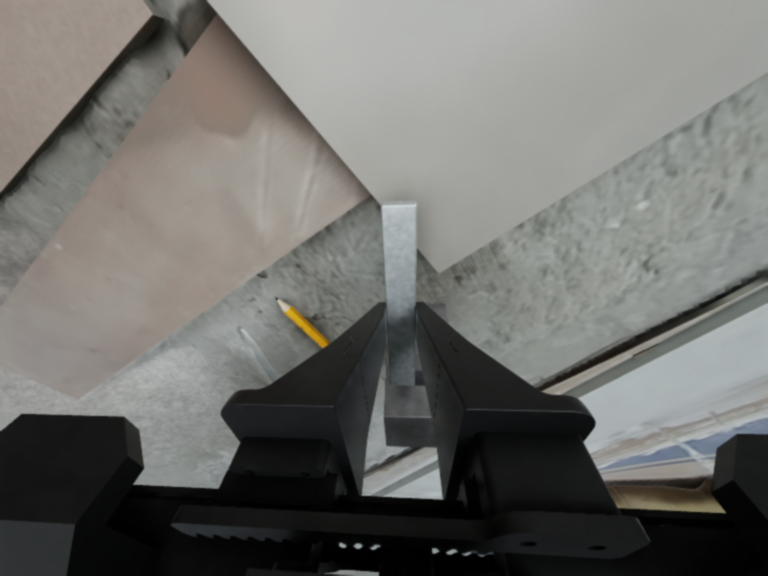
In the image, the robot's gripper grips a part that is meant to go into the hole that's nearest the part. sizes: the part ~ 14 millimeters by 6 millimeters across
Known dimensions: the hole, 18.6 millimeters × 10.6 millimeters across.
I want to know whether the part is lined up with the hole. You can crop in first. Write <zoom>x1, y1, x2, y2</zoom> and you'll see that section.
<zoom>330, 300, 470, 440</zoom>
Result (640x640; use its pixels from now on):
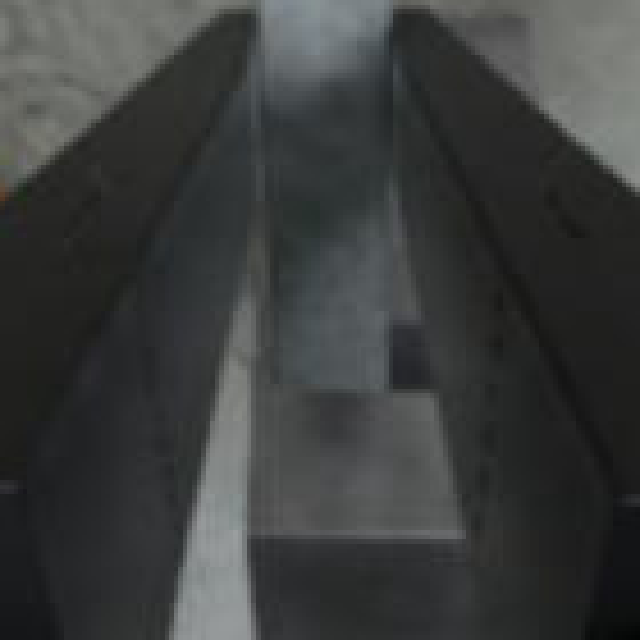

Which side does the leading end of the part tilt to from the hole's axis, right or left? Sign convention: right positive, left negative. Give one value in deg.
0

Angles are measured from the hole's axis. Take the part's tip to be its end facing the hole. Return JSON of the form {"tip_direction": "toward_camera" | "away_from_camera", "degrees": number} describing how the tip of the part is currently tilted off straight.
{"tip_direction": "toward_camera", "degrees": 6}

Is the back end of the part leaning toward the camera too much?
No

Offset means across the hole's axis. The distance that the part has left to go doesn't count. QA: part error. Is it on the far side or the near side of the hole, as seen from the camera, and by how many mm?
Near side, 6 mm

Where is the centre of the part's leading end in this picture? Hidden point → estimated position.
(331, 375)

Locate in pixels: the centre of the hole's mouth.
(371, 355)

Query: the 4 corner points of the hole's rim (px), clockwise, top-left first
(301, 321), (440, 322), (446, 391), (300, 390)

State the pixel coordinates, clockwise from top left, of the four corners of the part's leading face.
(277, 354), (387, 358), (388, 396), (274, 392)

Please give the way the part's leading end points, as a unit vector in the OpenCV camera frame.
[0.05, 0.87, 0.49]

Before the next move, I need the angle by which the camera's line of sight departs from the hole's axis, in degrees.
36°

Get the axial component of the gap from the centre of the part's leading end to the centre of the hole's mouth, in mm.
5 mm

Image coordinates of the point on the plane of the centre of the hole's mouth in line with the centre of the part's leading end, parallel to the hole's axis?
(332, 397)
